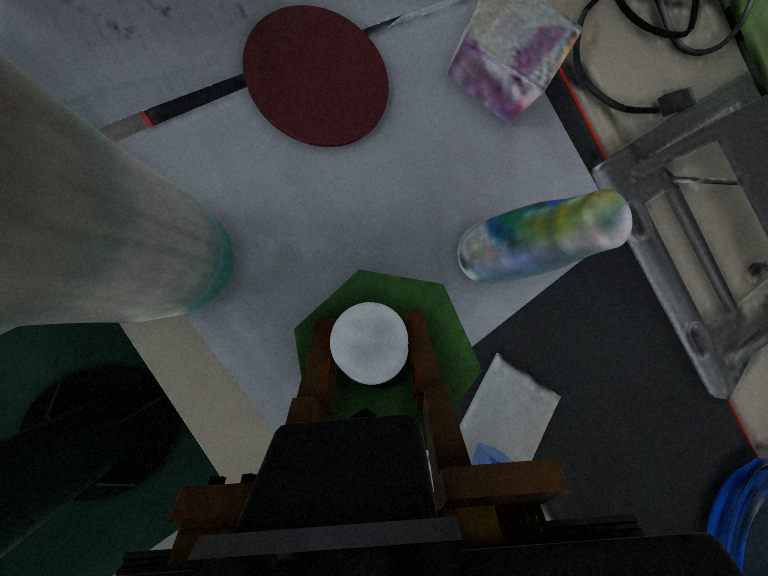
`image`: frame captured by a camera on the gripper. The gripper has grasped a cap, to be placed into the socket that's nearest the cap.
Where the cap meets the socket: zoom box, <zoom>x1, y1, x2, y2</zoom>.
<zoom>290, 260, 450, 420</zoom>
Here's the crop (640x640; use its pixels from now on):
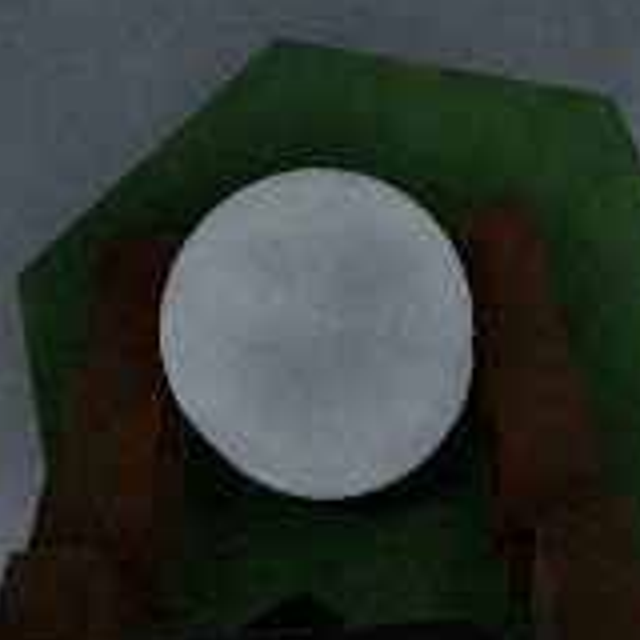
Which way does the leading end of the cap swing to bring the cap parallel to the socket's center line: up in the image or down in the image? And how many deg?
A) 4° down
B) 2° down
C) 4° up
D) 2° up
A
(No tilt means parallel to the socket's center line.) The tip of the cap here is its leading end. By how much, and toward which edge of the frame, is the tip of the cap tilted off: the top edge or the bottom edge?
4° toward the top edge
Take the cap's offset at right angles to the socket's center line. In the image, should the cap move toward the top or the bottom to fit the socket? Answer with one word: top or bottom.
top
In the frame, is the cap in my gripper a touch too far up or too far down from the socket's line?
down
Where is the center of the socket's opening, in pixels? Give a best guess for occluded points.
[371, 353]
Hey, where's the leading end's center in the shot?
[328, 346]
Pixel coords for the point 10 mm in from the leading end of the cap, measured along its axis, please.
[319, 326]
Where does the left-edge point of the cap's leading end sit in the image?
[185, 348]
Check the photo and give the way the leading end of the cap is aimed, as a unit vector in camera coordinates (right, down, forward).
[0.05, 0.39, 0.92]
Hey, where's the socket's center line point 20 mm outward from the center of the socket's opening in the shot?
[356, 300]
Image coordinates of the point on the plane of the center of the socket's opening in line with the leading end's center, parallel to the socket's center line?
[335, 363]
